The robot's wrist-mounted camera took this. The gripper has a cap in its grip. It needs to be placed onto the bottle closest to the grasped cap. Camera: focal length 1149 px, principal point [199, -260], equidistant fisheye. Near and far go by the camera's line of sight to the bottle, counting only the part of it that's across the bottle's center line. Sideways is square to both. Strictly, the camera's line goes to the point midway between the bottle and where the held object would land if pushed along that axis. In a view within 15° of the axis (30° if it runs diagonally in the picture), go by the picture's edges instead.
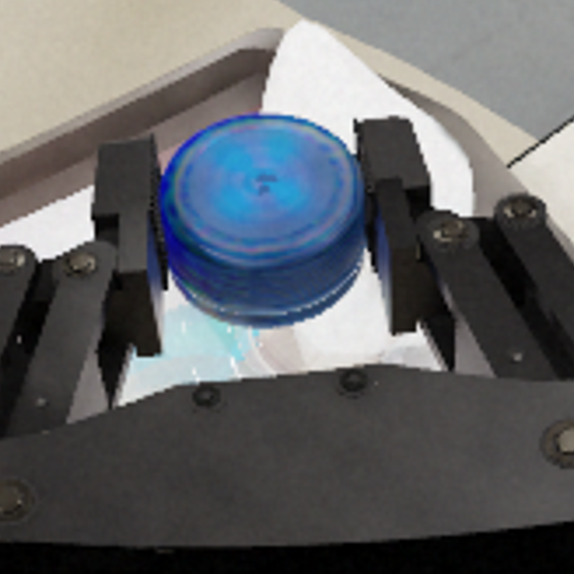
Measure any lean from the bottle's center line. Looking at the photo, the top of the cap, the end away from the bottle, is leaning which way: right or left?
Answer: left

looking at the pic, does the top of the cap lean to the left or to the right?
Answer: left

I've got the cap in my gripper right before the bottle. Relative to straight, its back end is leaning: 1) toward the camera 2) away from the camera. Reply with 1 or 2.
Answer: 2

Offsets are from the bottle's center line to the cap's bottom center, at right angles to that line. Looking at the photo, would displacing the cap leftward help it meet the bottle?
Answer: No
